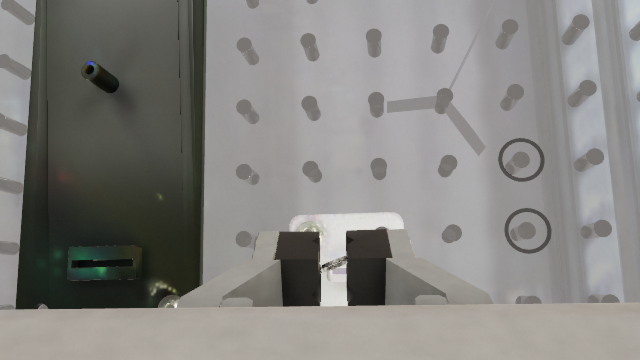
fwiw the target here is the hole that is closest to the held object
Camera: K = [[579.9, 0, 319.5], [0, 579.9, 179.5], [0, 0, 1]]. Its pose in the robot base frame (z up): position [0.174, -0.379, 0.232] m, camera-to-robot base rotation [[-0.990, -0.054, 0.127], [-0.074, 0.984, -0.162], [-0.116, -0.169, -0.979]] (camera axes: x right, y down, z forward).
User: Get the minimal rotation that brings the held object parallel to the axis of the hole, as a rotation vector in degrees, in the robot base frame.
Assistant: [-1, 5, 0]
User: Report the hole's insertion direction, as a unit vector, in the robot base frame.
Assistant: [0.00, 0.00, -1.00]
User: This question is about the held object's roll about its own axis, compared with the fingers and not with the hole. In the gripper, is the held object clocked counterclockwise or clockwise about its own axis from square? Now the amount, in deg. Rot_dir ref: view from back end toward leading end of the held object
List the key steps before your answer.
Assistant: Across its leading end, its midline runs from (324, 271) to (343, 263)
Square in the fingers, that would run from (323, 267) to (344, 267)
So it's rolled about 20° counterclockwise
=> 20 degrees counterclockwise
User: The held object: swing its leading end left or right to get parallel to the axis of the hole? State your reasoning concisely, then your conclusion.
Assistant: Leading end at (333, 267)
30 mm back along its center line: (333, 262)
If it were straight, that would be at (321, 264)
The difference has a component of 12.1 px right
At about 4.43 px/mm, that's 12.1 / 4.43 = 2.7 mm
Its back end leans asin(2.7 / 30) = 5° that way, so its leading end points left
=> right
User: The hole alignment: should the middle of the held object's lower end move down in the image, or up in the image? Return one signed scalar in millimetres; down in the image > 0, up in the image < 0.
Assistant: +0.4
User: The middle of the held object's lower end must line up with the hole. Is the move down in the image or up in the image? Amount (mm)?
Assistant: 0.4 mm down
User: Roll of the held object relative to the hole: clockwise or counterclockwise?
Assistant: counterclockwise
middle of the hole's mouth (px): (345, 270)
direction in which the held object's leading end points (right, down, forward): [0.03, 0.18, 0.98]
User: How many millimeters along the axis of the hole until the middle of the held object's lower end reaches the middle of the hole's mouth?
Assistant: Unclear from nearly end-on: about 24 to 45 mm. A look from the side would help.
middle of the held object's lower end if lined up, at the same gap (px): (335, 268)
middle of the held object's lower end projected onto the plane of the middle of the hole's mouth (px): (343, 269)
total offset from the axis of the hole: 0.6 mm
